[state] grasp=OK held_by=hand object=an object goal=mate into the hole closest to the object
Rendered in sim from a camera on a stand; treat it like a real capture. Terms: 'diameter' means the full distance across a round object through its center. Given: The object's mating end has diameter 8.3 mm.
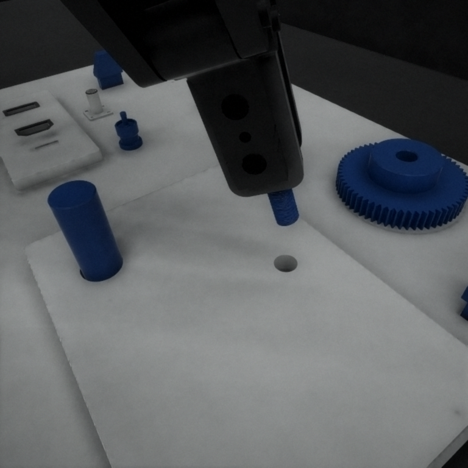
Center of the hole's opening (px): (285, 262)
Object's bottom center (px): (287, 218)
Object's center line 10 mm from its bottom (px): (280, 195)
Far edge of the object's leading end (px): (288, 210)
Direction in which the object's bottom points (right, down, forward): [0.32, 0.72, 0.61]
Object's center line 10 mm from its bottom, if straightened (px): (288, 195)
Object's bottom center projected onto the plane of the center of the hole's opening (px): (285, 262)
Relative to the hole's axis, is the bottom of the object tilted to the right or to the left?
Right
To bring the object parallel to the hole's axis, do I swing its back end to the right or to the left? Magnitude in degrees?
16° right
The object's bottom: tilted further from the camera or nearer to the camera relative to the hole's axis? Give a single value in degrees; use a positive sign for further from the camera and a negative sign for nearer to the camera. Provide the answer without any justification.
-1
